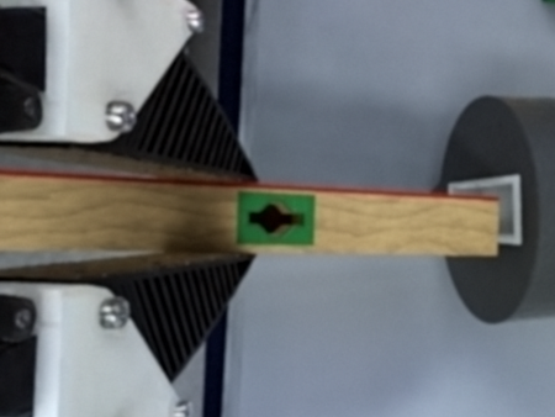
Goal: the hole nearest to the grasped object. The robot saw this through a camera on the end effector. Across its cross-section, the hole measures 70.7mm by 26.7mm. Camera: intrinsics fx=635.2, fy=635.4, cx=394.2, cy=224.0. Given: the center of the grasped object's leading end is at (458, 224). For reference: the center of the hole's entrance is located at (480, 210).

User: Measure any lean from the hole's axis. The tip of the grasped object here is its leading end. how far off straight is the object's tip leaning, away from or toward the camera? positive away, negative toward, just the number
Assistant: +7°

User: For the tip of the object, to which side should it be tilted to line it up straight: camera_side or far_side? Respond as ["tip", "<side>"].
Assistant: ["tip", "camera_side"]

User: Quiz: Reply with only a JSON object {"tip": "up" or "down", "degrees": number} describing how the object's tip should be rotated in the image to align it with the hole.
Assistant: {"tip": "up", "degrees": 4}

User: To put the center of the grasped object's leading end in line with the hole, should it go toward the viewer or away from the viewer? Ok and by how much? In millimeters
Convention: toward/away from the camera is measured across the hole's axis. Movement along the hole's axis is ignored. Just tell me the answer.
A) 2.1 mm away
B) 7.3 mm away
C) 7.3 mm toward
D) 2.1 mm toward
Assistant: B

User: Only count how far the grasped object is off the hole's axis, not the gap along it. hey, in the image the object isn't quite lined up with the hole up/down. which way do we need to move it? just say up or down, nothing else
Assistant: up

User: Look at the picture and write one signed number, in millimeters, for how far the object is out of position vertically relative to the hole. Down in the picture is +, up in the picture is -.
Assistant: +6.7 mm

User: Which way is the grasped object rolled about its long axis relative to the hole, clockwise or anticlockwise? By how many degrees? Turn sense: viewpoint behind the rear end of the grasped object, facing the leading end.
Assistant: 0°

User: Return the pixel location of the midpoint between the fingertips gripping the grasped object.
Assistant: (224, 217)

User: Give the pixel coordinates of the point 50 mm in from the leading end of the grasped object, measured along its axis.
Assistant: (364, 221)

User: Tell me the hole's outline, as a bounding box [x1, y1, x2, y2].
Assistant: [452, 180, 514, 238]

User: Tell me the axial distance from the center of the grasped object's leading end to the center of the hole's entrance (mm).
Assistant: 15.6 mm

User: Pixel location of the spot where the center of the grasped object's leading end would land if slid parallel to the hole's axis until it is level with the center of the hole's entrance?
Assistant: (487, 223)

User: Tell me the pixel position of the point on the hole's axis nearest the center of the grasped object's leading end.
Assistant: (452, 211)

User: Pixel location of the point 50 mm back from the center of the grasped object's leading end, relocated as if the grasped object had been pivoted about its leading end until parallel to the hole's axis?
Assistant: (360, 228)
